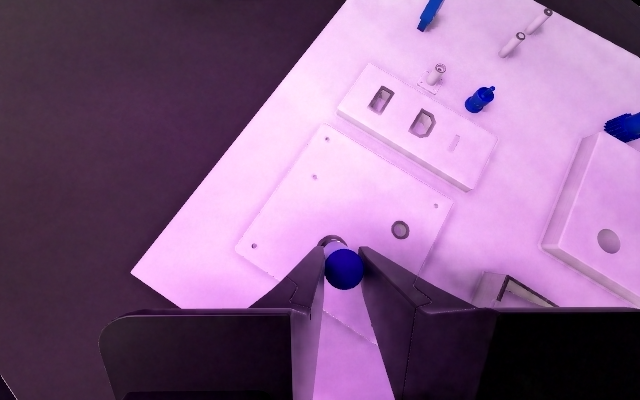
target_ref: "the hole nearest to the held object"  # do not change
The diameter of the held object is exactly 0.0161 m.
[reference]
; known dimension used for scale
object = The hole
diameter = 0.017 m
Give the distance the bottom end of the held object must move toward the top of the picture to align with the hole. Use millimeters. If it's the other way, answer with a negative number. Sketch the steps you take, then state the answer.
Leading end at (335, 254), hole at (332, 252)
Gap along the axis ≈ 13.1 mm
Pushed straight in, it lands at (333, 254)
Its miss has a component of 2.5 px toward the bottom of the picture
Scale that way ≈ 1.56 px/mm
Offset = 2.5 / 1.56 = 1.6 mm
Answer: 1.6
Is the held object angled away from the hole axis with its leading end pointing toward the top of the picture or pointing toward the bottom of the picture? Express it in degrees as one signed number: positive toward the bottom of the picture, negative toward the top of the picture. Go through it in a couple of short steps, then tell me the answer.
Leading end at (335, 254)
30 mm back along its center line: (340, 262)
If it were straight, that would be at (343, 255)
The difference has a component of 6.6 px toward the bottom of the picture
At about 2.16 px/mm, that's 6.6 / 2.16 = 3.1 mm
Its tail end leans asin(3.1 / 30) = 6° that way, so its leading end points toward the top of the picture
Answer: -6
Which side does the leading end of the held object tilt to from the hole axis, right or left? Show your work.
Leading end at (335, 254)
30 mm back along its center line: (340, 262)
If it were straight, that would be at (343, 255)
The difference has a component of 3.6 px left
At about 2.08 px/mm, that's 3.6 / 2.08 = 1.7 mm
Its tail end leans asin(1.7 / 30) = 3° that way, so its leading end points right
Answer: Right
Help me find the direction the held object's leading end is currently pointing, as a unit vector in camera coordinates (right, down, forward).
[-0.01, 0.11, 0.99]
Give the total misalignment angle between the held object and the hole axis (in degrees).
7
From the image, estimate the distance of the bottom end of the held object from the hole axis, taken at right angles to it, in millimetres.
1.7
